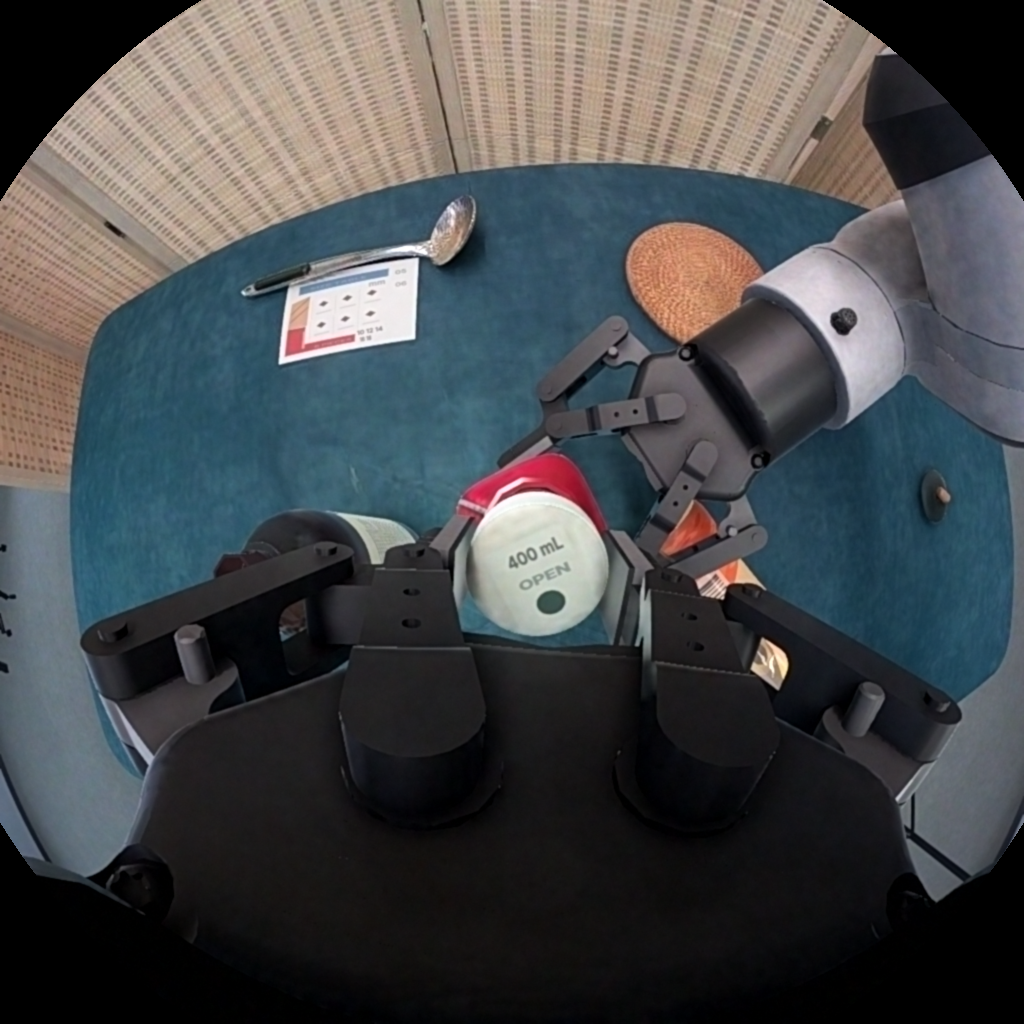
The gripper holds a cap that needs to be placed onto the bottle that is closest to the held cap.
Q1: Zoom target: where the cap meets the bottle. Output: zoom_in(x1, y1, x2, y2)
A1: zoom_in(390, 390, 670, 670)
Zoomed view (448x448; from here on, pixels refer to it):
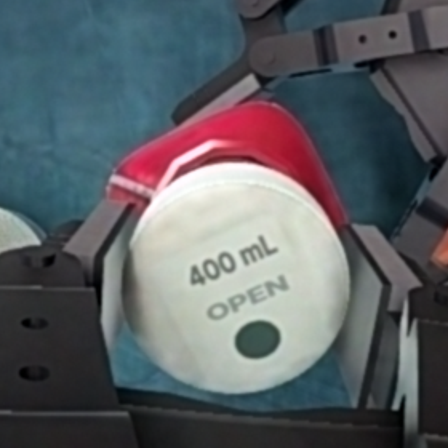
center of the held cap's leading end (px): (234, 263)
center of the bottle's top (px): (231, 221)
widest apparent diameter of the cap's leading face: 203 px
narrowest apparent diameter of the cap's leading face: 191 px
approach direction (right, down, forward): [0.05, 0.06, 1.00]
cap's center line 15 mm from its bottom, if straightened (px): (234, 267)
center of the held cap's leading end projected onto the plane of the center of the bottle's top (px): (233, 262)

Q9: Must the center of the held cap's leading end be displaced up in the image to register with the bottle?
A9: yes

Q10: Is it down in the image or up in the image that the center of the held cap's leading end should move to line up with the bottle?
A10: up

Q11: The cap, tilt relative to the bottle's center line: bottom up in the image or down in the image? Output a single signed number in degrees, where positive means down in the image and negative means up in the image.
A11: -15.9

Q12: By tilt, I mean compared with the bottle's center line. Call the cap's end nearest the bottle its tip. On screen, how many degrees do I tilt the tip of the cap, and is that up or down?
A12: 15.9°, down

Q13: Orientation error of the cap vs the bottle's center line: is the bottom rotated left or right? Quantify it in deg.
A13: left, 0.2°
